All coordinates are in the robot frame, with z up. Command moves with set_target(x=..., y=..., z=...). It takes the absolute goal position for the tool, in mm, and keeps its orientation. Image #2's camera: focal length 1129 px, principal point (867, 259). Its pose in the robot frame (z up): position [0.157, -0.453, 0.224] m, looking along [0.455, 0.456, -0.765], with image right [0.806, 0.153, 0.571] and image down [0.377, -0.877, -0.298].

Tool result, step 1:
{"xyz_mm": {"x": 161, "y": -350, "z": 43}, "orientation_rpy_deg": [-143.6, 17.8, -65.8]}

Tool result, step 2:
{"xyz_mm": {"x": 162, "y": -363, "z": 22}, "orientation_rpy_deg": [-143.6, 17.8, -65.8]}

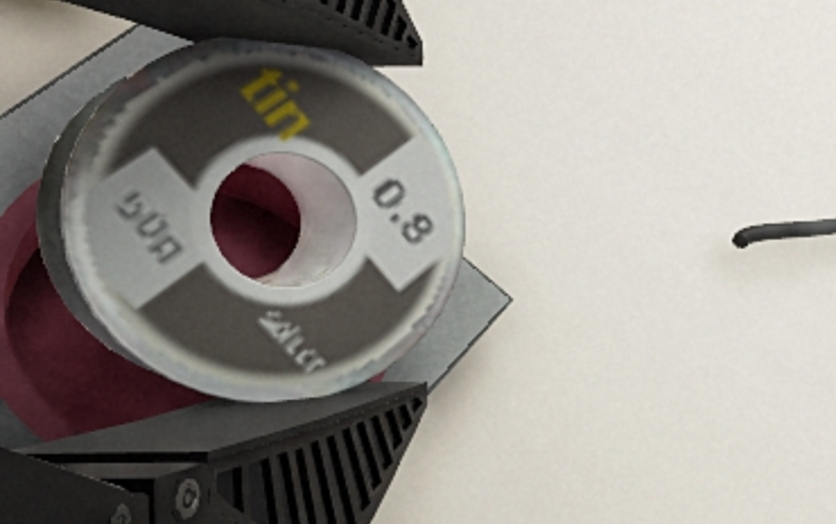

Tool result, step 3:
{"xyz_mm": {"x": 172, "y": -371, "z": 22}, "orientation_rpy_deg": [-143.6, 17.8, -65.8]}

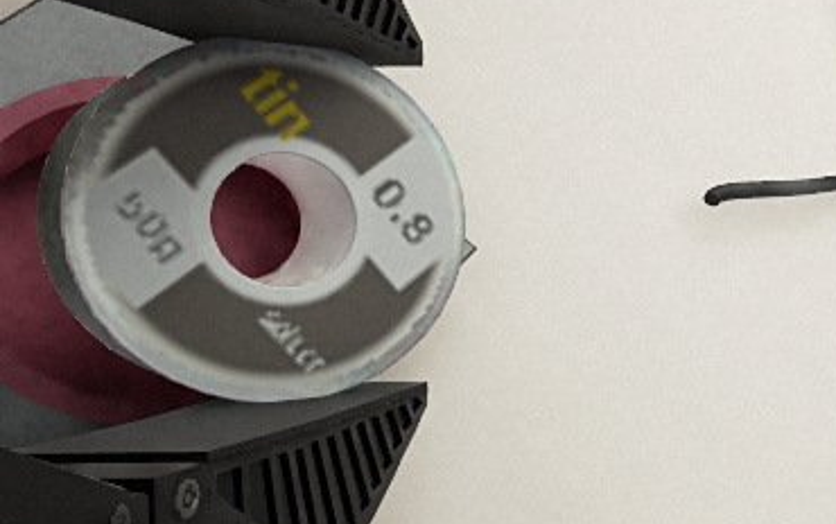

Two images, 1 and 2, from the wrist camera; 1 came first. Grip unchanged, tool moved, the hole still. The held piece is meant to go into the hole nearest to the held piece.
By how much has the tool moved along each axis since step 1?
{"x": 11, "y": -21, "z": -21}
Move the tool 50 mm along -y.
set_target(x=172, y=-421, z=22)
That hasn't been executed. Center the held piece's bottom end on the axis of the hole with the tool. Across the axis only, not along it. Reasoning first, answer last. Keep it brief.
Now at {"x": 172, "y": -371, "z": 22}
Move by {"x": -10, "y": -3, "z": 0}
x: 172 - 10 = 162
y: -371 - 3 = -374
z: 22 + 0 = 22
So: set_target(x=162, y=-374, z=22)
